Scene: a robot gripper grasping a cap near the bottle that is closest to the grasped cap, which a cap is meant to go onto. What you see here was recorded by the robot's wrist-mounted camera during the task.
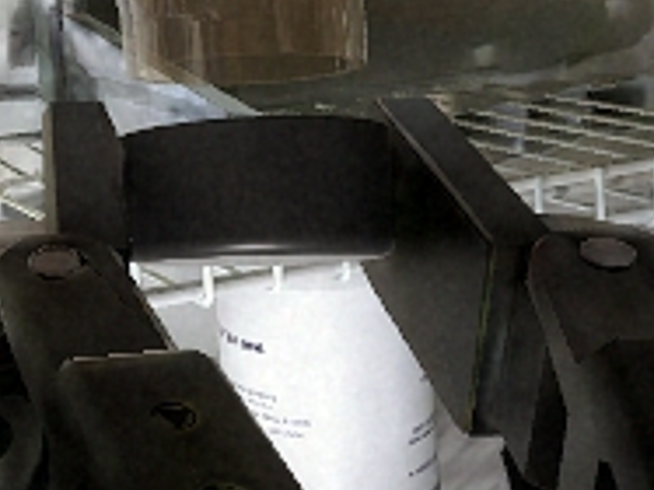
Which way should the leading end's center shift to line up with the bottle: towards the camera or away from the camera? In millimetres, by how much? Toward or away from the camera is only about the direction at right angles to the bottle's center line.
Hard to tell from this view: somewhere between 7 mm towards and 6 mm away. A closer look or another angle would help.
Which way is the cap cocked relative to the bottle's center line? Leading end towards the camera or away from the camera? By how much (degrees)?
Away, 18°
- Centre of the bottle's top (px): (244, 68)
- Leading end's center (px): (246, 134)
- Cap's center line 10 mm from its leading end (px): (252, 224)
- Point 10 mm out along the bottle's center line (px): (248, 156)
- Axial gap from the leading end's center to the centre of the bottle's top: 7 mm
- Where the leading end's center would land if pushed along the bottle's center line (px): (243, 68)
